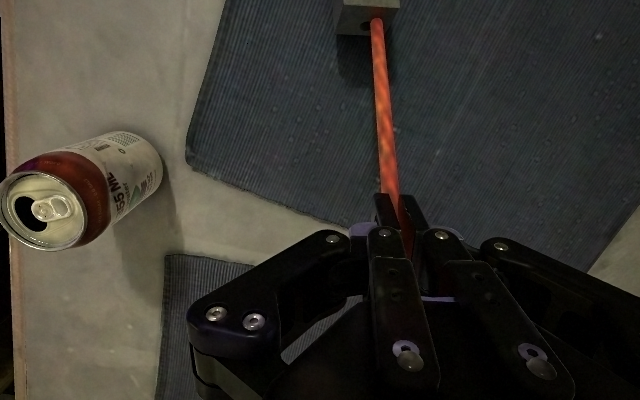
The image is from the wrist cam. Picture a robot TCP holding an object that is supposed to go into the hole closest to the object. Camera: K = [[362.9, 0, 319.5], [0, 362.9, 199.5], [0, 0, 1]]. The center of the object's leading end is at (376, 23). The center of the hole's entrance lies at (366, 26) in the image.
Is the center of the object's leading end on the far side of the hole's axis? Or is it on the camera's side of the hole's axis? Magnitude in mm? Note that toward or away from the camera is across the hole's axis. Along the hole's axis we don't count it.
Camera's side, 7.7 mm

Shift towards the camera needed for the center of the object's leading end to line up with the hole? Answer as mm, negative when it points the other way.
-7.7

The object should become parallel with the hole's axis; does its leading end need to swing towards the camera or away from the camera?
Towards

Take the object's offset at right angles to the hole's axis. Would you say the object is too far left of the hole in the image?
No

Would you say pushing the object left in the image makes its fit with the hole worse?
No
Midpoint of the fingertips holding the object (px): (392, 211)
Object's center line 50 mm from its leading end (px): (380, 67)
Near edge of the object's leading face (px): (376, 17)
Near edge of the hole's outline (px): (366, 21)
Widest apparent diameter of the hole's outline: 15 px
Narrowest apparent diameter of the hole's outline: 9 px
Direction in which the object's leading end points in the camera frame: [0.04, -0.83, 0.55]
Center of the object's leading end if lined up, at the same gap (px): (367, 31)
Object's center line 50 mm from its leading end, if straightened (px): (380, 89)
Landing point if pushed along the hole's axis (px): (376, 18)
